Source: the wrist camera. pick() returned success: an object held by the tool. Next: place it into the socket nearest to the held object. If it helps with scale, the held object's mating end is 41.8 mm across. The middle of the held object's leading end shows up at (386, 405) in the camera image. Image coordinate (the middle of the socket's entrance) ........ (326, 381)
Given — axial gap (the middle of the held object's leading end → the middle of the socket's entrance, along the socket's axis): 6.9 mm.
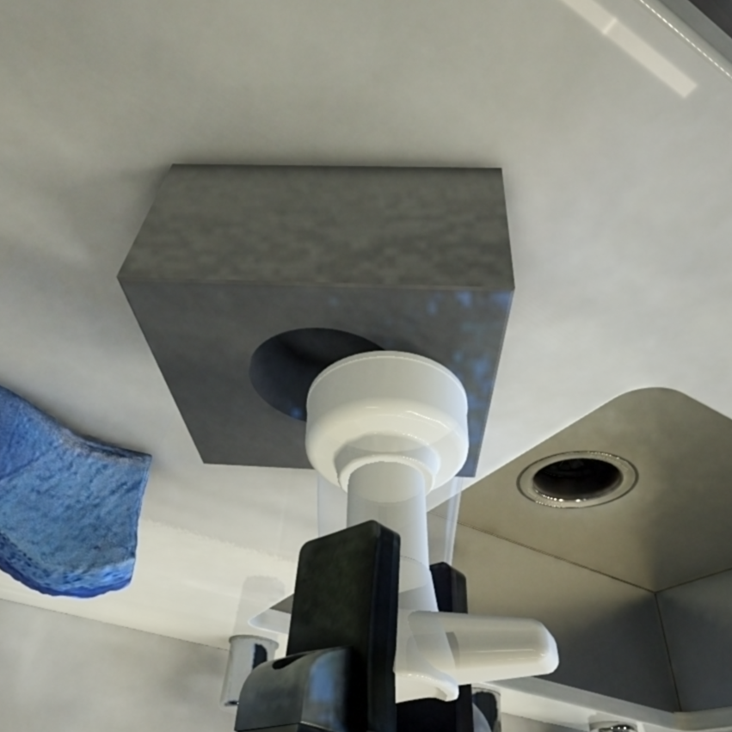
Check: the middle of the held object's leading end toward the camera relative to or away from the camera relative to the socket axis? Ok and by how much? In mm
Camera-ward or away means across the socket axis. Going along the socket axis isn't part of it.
1.4 mm toward

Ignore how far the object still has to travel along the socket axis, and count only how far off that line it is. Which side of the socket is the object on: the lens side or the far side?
the lens side

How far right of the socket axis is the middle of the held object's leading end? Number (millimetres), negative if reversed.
16.8

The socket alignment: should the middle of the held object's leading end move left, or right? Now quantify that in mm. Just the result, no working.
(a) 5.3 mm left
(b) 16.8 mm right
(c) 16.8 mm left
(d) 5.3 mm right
c

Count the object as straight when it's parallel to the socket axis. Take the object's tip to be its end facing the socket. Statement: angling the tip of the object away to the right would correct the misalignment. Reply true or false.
true

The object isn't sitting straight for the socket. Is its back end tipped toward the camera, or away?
Toward

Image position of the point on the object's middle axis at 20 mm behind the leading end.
(385, 470)

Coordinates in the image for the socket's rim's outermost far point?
(324, 425)

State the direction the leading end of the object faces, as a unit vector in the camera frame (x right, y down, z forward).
[0.03, -0.74, 0.67]

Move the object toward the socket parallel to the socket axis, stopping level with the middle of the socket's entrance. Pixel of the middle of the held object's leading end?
(388, 385)

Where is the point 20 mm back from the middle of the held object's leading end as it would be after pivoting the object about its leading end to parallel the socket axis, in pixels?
(382, 472)

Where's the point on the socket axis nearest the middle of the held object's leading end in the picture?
(323, 402)
